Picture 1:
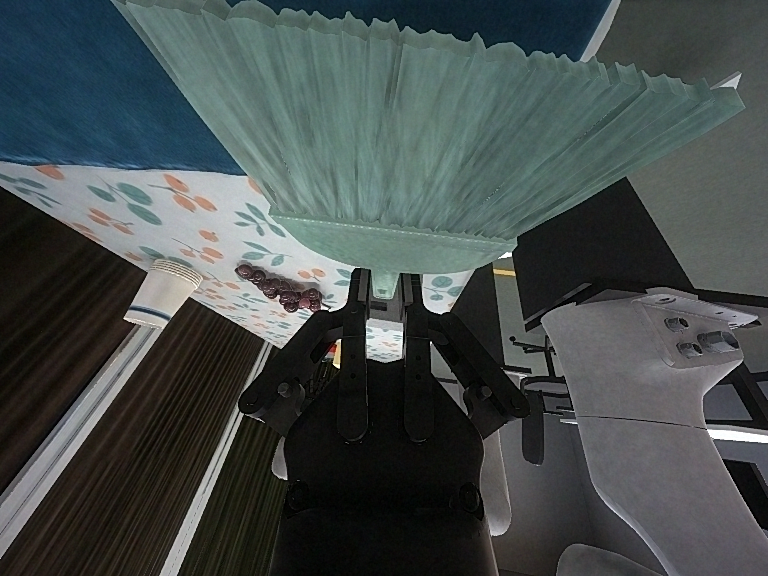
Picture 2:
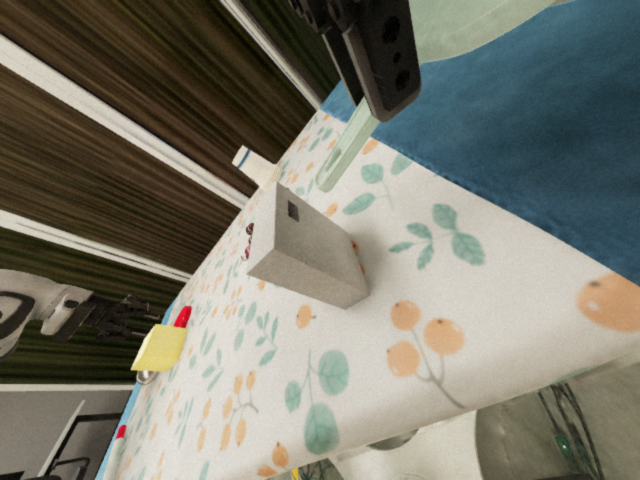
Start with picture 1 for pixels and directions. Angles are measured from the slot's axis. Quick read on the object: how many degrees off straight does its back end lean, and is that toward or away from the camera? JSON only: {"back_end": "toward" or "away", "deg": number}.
{"back_end": "toward", "deg": 11}

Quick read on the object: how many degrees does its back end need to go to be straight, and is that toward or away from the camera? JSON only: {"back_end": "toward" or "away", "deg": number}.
{"back_end": "away", "deg": 11}

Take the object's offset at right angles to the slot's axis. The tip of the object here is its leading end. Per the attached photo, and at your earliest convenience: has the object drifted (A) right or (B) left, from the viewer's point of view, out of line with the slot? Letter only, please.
A
